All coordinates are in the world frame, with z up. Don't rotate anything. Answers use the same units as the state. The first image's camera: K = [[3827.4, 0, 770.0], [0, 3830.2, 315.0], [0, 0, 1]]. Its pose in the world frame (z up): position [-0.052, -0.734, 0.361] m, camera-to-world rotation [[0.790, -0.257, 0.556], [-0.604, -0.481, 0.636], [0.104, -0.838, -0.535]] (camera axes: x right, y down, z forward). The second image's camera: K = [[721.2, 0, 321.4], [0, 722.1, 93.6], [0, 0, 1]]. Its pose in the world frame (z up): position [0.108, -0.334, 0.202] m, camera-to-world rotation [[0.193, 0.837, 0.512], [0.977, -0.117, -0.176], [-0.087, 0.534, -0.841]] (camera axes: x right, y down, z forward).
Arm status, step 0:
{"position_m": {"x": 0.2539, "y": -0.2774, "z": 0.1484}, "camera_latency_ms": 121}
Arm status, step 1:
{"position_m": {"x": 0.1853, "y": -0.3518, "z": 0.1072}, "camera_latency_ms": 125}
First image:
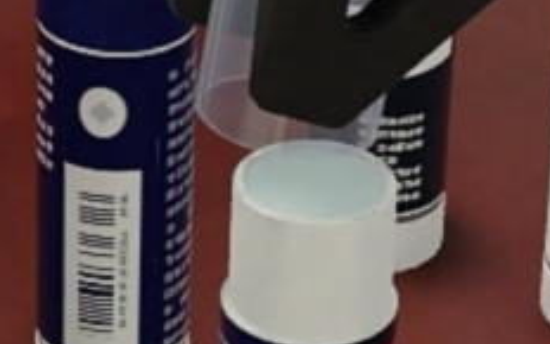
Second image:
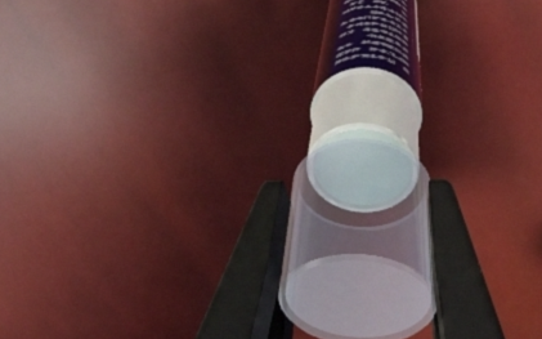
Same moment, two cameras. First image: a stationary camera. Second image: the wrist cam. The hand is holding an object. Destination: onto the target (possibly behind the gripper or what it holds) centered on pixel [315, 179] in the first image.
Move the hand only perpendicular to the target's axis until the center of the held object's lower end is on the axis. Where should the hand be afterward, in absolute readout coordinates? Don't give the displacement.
{"x": 0.1898, "y": -0.3528, "z": 0.1072}
